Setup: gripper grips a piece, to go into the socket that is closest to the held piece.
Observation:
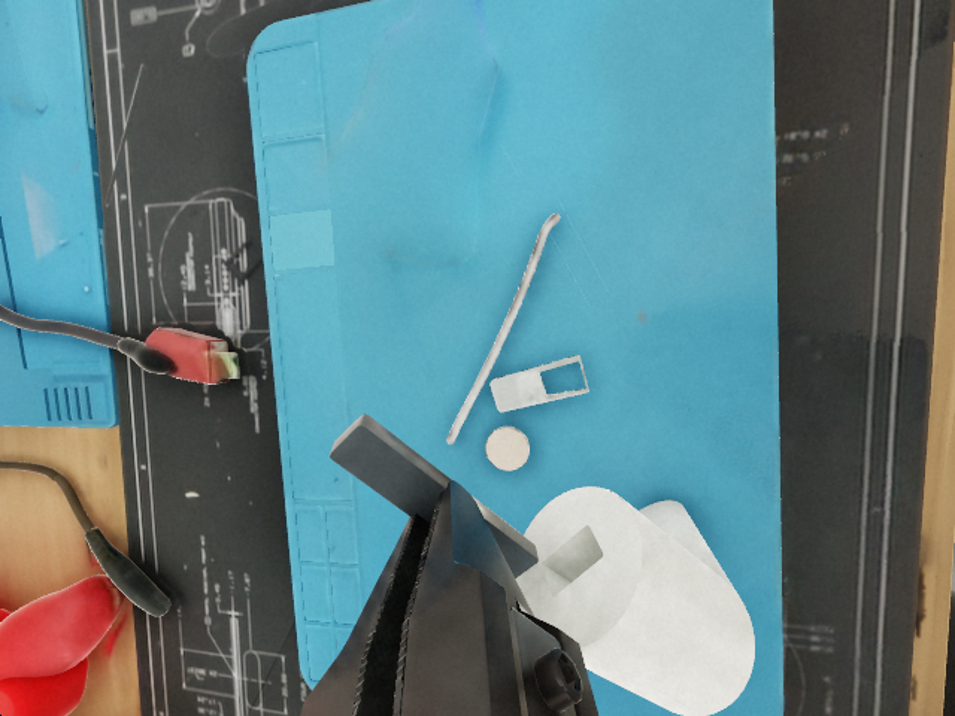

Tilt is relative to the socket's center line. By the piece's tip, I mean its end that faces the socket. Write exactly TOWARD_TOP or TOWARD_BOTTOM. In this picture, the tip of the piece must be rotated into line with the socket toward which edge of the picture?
TOWARD_TOP
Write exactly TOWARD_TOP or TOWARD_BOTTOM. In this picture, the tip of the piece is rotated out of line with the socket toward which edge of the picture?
TOWARD_BOTTOM
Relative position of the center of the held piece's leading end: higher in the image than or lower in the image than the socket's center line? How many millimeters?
Lower, 6.6 mm
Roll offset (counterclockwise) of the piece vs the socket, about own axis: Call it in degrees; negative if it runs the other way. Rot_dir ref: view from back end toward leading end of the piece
-3.8
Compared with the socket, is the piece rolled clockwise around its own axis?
Yes
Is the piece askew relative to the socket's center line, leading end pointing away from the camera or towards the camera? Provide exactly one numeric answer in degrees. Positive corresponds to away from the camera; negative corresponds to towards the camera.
-2.9
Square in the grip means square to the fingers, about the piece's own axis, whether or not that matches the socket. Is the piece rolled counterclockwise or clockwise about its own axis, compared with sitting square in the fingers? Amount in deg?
Clockwise, 0.7°
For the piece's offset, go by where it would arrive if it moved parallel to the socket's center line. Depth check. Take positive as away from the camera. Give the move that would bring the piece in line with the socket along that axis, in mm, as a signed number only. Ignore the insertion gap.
-4.7
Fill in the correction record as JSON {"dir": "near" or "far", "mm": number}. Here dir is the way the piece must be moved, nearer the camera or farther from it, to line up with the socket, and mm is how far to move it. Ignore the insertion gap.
{"dir": "near", "mm": 4.7}
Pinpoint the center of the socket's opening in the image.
(570,559)
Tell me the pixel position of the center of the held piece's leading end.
(522,566)
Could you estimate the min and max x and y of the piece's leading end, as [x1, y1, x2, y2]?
[503, 545, 541, 587]
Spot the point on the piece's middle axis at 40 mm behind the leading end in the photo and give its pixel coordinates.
(383,463)
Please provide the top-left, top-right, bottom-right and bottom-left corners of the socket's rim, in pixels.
(540,563), (588,523), (604,555), (552,598)
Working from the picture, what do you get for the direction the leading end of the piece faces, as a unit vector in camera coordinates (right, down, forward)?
[0.69, 0.64, 0.33]
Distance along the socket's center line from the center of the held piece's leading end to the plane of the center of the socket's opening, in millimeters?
7.4 mm
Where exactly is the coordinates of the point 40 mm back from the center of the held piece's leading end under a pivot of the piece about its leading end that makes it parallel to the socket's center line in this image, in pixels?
(377,479)
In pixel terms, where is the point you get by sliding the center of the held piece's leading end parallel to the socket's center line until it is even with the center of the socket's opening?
(543,579)
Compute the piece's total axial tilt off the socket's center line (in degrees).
5.2°
